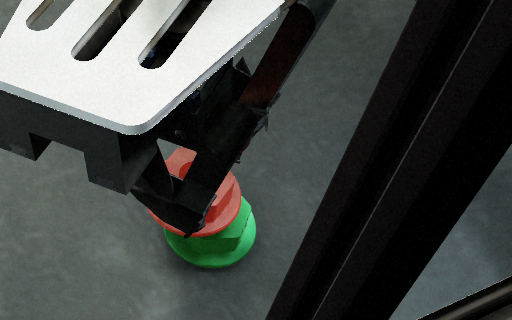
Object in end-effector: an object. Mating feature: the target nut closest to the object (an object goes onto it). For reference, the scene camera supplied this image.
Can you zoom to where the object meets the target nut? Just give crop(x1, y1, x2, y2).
crop(100, 90, 300, 290)
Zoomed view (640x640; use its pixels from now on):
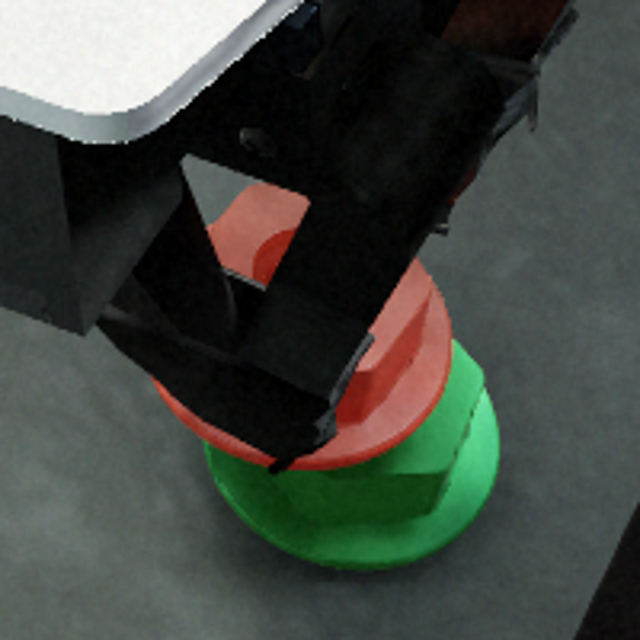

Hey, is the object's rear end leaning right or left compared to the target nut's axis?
left

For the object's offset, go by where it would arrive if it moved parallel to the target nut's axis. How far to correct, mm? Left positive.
-9.0 mm

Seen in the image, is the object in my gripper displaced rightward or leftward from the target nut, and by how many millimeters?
Leftward, 9.0 mm
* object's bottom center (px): [296, 341]
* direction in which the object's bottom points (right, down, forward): [-0.16, 0.59, 0.79]
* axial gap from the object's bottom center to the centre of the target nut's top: 3.5 mm
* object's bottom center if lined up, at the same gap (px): [374, 366]
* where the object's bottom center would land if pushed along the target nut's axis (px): [292, 357]
